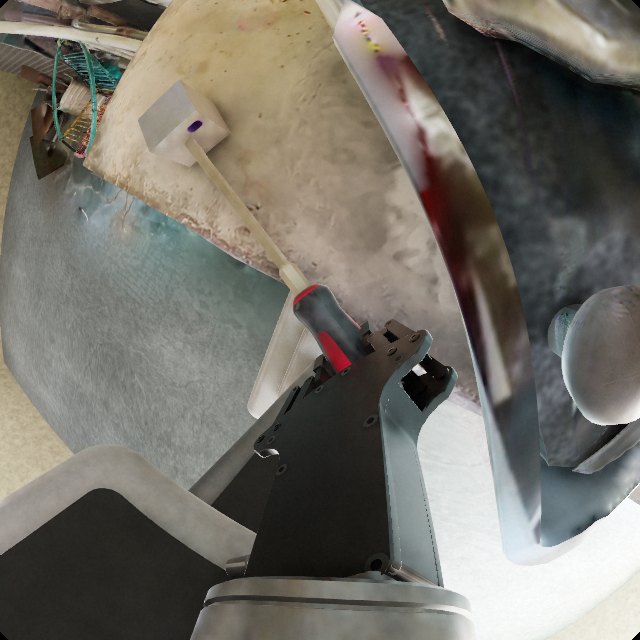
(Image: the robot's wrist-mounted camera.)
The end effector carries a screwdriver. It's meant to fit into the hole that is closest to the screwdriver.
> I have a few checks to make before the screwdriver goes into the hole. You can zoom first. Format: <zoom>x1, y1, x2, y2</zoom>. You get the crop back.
<zoom>140, 100, 240, 200</zoom>
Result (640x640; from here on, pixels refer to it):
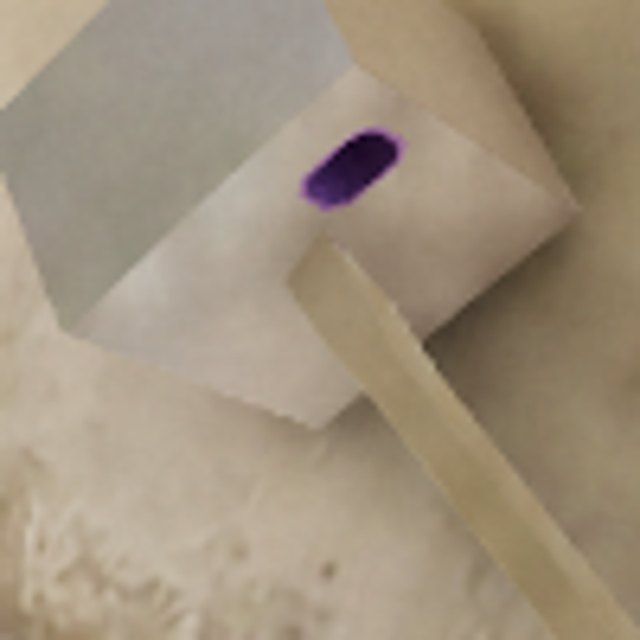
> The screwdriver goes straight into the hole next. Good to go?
No. Swing the screwdriver's back end 8° left and 2° farther from the camera, pivoting on its leading end. Shift the screwdriver 8.9 mm right and 5.0 mm closer to the camera. Then slide it straight in.
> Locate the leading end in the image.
(305, 256)
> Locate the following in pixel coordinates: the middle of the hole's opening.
(352, 168)
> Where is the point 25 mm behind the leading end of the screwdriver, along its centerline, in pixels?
(407, 389)
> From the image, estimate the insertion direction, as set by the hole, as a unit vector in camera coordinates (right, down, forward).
[-0.48, -0.88, -0.03]
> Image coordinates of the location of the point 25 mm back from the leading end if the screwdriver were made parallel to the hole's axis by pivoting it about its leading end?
(380, 411)
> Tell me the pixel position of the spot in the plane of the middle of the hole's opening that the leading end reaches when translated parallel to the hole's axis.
(292, 230)
